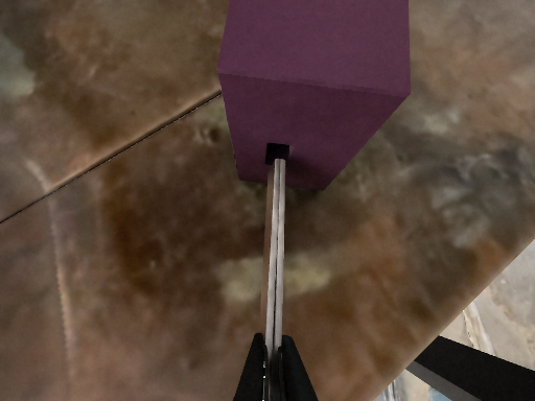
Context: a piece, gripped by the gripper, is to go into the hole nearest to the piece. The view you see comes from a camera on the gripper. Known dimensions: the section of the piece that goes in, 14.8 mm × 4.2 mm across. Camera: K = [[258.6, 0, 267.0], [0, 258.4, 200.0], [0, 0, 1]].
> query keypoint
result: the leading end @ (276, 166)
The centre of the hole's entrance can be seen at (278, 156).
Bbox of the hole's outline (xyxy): [264, 142, 294, 167]

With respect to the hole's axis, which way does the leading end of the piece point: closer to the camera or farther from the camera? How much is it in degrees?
Farther, 1°

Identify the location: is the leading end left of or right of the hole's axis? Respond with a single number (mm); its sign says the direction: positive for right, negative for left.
-0.2

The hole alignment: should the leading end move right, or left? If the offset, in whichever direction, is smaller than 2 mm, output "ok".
ok

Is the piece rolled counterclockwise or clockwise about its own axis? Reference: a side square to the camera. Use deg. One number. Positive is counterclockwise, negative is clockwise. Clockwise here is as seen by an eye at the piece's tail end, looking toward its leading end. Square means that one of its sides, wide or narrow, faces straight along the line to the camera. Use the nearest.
-11

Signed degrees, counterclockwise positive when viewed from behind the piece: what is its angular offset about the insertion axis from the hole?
-8

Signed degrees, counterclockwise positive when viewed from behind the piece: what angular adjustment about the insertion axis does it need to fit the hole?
+8

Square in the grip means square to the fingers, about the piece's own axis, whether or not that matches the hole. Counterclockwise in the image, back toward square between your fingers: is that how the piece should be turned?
Yes
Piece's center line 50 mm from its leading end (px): (270, 305)
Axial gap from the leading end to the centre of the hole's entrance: 3.0 mm

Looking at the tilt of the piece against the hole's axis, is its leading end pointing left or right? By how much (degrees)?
Left, 4°

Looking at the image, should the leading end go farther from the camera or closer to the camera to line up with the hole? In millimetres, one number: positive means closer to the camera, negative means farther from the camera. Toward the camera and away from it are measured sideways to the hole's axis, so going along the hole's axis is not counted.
2.5

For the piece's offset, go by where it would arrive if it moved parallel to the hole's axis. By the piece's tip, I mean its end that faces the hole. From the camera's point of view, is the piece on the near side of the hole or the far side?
The far side.
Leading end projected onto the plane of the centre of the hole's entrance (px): (277, 158)
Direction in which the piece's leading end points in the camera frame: [0.05, -0.96, 0.27]
